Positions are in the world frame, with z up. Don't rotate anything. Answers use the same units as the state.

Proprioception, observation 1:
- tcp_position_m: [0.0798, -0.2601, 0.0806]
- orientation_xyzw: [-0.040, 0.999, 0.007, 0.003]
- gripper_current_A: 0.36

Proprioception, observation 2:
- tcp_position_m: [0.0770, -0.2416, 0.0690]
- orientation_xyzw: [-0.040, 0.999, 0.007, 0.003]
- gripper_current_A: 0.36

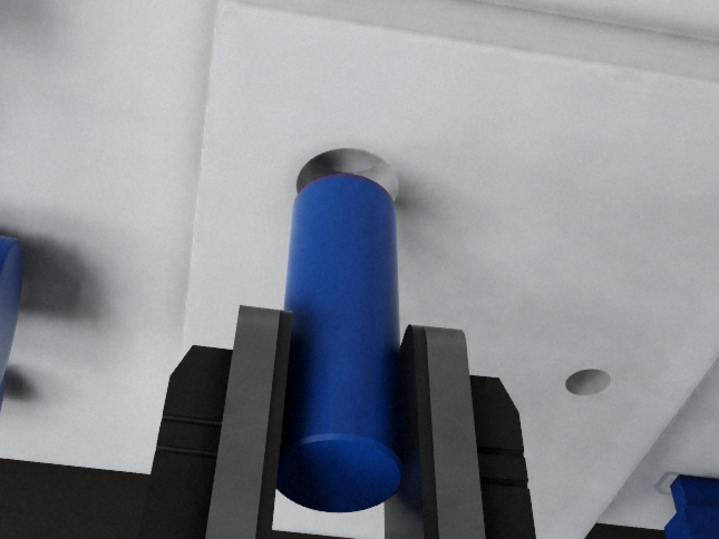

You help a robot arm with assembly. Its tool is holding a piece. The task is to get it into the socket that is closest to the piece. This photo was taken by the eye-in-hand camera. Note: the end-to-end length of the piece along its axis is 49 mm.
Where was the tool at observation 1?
[0.0798, -0.2601, 0.0806]
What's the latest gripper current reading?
0.36 A
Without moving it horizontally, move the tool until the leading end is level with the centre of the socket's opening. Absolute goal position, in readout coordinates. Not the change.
[0.0770, -0.2416, 0.0584]
